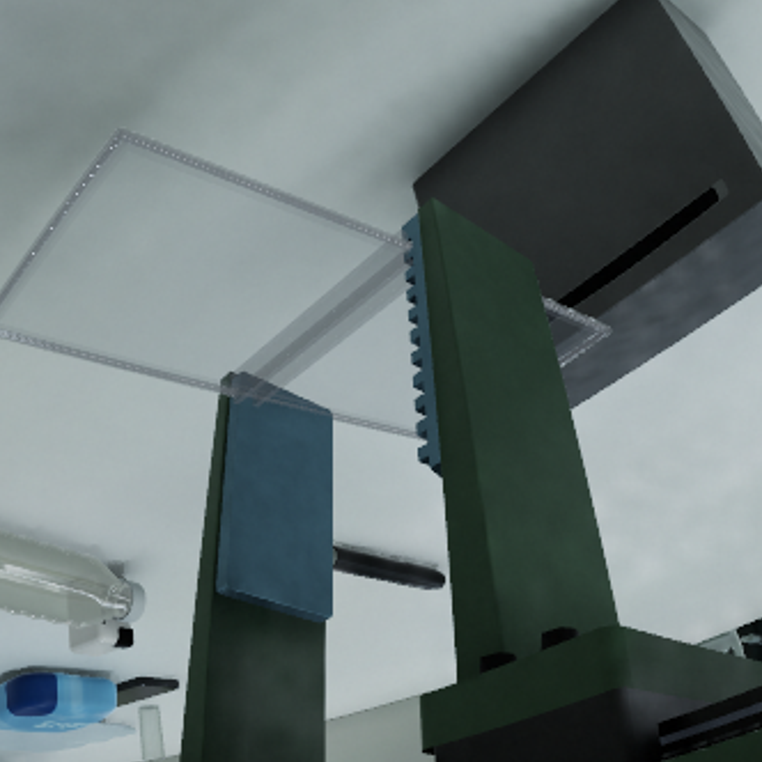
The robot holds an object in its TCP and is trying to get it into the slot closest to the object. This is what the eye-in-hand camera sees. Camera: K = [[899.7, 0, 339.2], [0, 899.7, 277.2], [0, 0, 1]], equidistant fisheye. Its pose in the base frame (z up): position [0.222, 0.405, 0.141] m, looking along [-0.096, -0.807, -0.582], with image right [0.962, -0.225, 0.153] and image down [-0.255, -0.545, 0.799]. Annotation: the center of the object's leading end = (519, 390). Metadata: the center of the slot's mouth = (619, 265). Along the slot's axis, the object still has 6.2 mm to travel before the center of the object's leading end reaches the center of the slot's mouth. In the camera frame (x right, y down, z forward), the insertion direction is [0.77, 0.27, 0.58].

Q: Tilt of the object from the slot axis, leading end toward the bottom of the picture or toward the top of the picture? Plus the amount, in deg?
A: 0°

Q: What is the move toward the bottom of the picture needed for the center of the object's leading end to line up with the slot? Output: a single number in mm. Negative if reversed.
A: -32.1

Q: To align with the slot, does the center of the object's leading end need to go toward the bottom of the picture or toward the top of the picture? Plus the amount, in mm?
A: up, 32.1 mm

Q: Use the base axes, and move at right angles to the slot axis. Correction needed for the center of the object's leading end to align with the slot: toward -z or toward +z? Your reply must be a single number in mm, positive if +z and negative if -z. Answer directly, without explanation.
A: -15.3

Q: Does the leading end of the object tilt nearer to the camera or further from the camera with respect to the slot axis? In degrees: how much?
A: further, 1°

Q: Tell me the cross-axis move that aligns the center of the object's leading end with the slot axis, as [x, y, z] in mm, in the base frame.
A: [23.1, 18.2, -15.3]

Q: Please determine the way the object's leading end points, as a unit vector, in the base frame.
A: [0.61, -0.79, -0.02]

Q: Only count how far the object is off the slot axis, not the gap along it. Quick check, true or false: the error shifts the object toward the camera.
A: False

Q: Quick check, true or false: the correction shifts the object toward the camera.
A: True
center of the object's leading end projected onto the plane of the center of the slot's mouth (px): (537, 395)
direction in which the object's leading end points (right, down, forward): [0.76, 0.26, 0.60]
